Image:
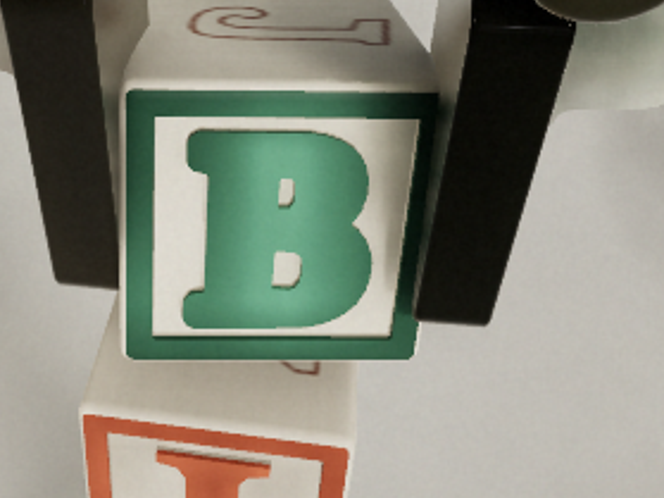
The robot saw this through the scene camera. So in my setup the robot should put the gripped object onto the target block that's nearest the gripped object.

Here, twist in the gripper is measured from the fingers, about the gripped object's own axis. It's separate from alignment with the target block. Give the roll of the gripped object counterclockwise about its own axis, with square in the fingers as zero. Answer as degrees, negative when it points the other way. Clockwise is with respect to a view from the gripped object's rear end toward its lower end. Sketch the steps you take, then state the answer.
Across its lower end, its midline runs from (124, 283) to (387, 284)
Square in the fingers, that would run from (126, 271) to (390, 297)
So it's rolled about 10° counterclockwise
So: +10
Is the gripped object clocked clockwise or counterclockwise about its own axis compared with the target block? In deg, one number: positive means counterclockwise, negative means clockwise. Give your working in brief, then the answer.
Across its lower end, its midline runs from (124, 283) to (387, 284)
Matched to the target block, that would run from (127, 270) to (390, 298)
So it's rolled about 11° counterclockwise
So: +11
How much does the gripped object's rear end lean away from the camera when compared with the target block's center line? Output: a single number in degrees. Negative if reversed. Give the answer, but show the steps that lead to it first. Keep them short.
If it were straight, the gripped object would be seen about 48° from end-on
It's seen about 58° from end-on
Its rear end leans 58 - 48 = 10° farther from the camera, so its lower end points closer to the camera
So: +10
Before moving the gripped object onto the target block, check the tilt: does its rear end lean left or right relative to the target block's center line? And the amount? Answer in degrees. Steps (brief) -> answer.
Lower end at (256, 284)
30 mm back along its center line: (272, 32)
If it were straight, that would be at (269, 53)
The difference has a component of 2.9 px right
At about 10.15 px/mm, that's 2.9 / 10.15 = 0.3 mm
Its rear end leans asin(0.3 / 30) = 1° that way, so its lower end points left
So: right, 1°
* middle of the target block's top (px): (231, 327)
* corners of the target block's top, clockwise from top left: (133, 232), (363, 256), (357, 447), (74, 410)
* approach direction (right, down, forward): [0.00, 0.81, 0.59]
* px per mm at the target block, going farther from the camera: 6.0
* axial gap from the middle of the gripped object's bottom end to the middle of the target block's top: 6.8 mm
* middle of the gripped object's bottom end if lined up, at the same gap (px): (233, 284)
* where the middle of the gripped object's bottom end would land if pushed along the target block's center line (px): (254, 326)
